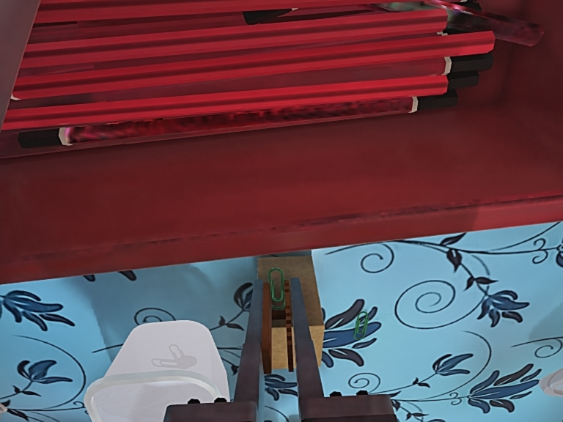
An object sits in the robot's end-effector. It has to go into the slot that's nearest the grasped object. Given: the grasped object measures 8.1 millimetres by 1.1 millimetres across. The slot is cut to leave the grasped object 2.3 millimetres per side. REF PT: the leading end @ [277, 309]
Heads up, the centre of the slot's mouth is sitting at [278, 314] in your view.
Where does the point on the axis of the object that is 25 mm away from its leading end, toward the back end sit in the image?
[277, 274]

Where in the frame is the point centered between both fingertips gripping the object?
[277, 292]

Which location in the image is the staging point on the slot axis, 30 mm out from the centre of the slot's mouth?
[278, 270]

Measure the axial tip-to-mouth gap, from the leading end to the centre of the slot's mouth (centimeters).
0.19 cm

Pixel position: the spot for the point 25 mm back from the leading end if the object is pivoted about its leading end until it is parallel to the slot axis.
[277, 272]

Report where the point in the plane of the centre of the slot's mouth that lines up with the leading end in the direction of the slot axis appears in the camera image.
[277, 311]

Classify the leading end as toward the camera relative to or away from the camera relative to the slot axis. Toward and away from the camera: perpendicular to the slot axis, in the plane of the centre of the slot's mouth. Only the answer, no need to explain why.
away

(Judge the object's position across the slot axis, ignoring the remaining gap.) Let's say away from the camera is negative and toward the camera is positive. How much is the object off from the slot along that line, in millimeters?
-1.9 mm

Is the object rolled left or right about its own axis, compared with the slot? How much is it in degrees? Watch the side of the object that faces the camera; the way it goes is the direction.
left, 3°

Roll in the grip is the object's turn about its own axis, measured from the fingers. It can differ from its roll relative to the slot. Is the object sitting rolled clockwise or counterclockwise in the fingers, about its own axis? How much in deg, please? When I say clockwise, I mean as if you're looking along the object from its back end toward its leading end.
clockwise, 1°
